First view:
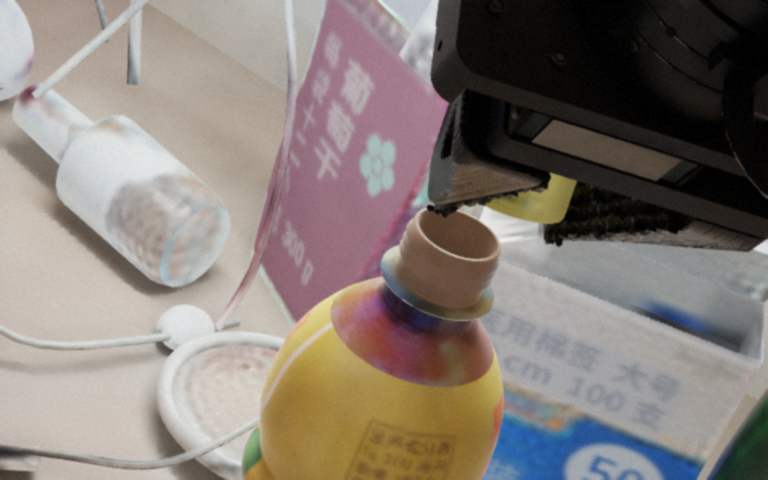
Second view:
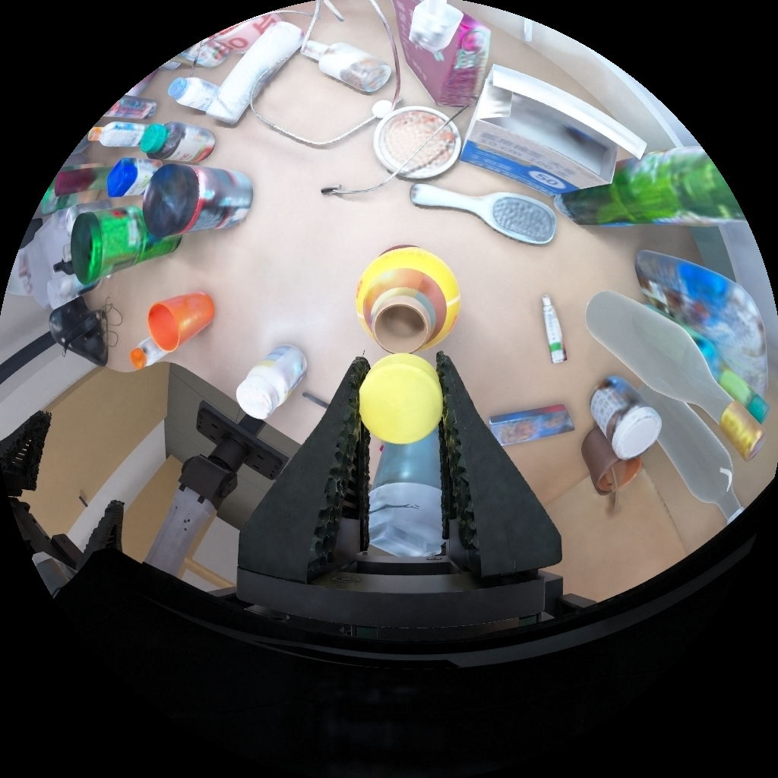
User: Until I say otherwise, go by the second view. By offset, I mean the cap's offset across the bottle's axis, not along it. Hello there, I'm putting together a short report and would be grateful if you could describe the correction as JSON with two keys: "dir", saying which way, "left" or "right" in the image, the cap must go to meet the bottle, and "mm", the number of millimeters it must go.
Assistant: {"dir": "left", "mm": 5.8}
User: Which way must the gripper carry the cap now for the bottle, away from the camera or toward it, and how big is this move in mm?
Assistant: Toward the camera, 16.2 mm.
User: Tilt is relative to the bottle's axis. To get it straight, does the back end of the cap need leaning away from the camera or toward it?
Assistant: Away from the camera
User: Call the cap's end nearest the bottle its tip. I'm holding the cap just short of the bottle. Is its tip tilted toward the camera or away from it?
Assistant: Away from the camera.
